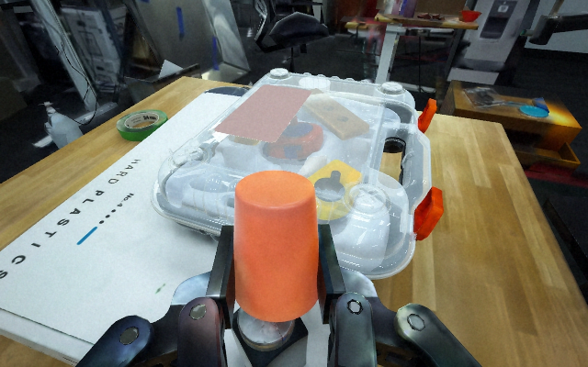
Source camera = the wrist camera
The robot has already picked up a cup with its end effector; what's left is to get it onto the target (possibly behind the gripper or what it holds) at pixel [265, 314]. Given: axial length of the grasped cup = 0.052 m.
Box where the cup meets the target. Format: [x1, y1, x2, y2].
[170, 150, 380, 360]
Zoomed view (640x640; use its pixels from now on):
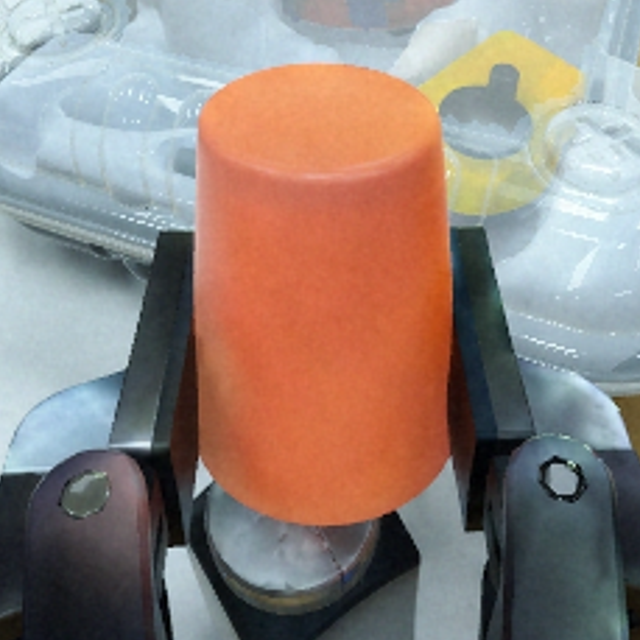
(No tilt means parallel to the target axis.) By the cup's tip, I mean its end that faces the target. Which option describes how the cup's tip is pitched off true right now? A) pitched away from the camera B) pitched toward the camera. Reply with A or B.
B
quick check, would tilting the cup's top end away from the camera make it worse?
yes
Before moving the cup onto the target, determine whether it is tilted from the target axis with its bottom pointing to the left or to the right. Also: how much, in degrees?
left, 3°
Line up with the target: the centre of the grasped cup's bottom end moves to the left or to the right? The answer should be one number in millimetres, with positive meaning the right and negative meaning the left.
-7.2
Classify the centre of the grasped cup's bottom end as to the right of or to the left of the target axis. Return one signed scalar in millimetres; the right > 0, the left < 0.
7.2
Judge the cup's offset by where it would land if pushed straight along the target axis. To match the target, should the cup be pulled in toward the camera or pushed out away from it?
Pulled in
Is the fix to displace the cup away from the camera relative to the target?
No
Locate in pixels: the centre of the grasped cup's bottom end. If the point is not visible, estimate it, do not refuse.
(326, 408)
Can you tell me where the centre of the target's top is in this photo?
(291, 501)
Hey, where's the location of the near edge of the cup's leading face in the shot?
(344, 529)
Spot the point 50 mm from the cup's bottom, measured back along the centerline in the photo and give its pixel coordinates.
(320, 124)
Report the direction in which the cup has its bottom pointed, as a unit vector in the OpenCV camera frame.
[-0.01, 0.88, 0.47]
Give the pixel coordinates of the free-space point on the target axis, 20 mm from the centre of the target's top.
(283, 448)
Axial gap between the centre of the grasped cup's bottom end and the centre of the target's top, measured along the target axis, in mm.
28.6 mm
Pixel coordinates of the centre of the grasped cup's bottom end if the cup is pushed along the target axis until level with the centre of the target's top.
(331, 488)
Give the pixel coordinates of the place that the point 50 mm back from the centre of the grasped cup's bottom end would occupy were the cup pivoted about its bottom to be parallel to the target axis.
(311, 188)
